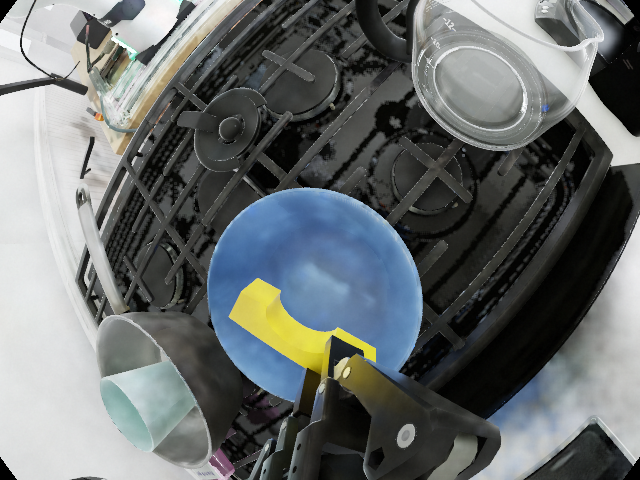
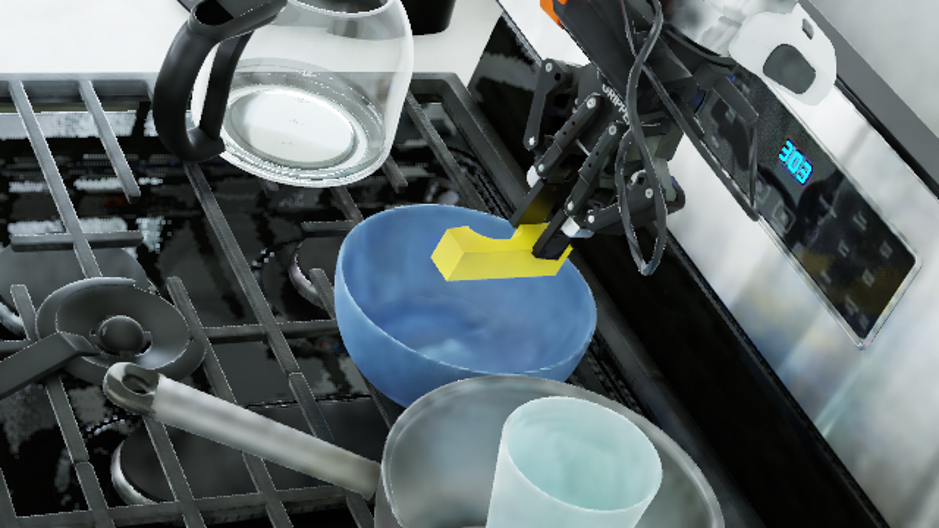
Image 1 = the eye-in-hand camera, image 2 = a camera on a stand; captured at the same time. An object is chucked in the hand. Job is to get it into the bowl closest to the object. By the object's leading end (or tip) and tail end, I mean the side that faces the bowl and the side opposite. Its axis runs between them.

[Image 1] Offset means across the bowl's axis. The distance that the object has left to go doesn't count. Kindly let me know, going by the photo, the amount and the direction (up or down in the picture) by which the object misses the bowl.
Down, 8 mm
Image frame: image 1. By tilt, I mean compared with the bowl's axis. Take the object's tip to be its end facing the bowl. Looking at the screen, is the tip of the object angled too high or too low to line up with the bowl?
Too high
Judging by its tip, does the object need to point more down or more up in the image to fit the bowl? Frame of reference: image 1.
down
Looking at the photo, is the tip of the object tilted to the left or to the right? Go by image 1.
To the left.
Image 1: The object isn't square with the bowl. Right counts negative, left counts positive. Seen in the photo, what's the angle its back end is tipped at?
-4°
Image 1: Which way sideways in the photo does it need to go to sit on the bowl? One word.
left
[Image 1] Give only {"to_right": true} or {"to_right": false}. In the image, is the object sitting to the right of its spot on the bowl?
{"to_right": true}
